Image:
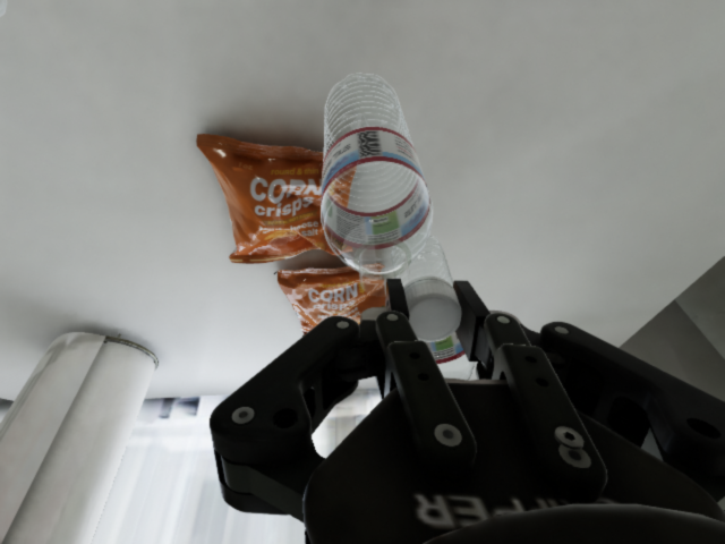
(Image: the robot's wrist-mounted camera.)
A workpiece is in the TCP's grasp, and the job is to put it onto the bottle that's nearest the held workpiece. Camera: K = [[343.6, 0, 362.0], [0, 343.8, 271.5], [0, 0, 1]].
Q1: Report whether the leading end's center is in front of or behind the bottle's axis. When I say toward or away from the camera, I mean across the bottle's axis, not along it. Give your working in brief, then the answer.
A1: Leading end at [427, 301], bottle at [382, 261]
Gap along the axis ≈ 21.6 mm
Pushed straight on, it lands at [419, 268]
Its miss has a component of 13.8 px away from the viewer
Scale that way ≈ 1.3 px/mm
Offset = 13.8 / 1.3 = 10.6 mm
Answer: Behind

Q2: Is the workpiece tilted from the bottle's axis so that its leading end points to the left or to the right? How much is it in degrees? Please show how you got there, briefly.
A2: Leading end at [427, 301]
10 mm back along its center line: [430, 313]
If it were straight, that would be at [431, 318]
The difference has a component of 0.3 px to the left
At about 2.19 px/mm, that's 0.3 / 2.19 = 0.1 mm
Its rear end leans asin(0.1 / 10) = 1° that way, so its leading end points to the right
Answer: Right, 1 degree

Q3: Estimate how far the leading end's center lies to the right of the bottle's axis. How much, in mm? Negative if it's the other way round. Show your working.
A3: Leading end at [427, 301], bottle at [382, 261]
Gap along the axis ≈ 21.6 mm
Pushed straight on, it lands at [419, 268]
Its miss has a component of 34.7 px to the right
Scale that way ≈ 1.94 px/mm
Offset = 34.7 / 1.94 = 17.9 mm
Answer: 17.9

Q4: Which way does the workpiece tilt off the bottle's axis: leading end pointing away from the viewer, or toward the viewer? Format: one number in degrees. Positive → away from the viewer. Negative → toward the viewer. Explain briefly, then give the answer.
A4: If it were straight, the workpiece would be seen about 54° from end-on
It's seen about 36° from end-on
Its rear end leans 54 - 36 = 18° toward the viewer, so its leading end points away from the viewer
Answer: 18

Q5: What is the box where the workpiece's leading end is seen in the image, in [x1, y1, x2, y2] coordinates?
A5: [398, 276, 456, 324]

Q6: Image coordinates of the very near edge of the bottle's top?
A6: [377, 240]

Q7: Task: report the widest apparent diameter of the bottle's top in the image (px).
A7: 58 px

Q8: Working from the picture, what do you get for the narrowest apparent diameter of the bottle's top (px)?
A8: 40 px

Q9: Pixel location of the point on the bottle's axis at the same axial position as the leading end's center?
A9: [387, 294]

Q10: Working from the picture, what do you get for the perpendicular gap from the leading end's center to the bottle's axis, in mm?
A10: 20.8 mm
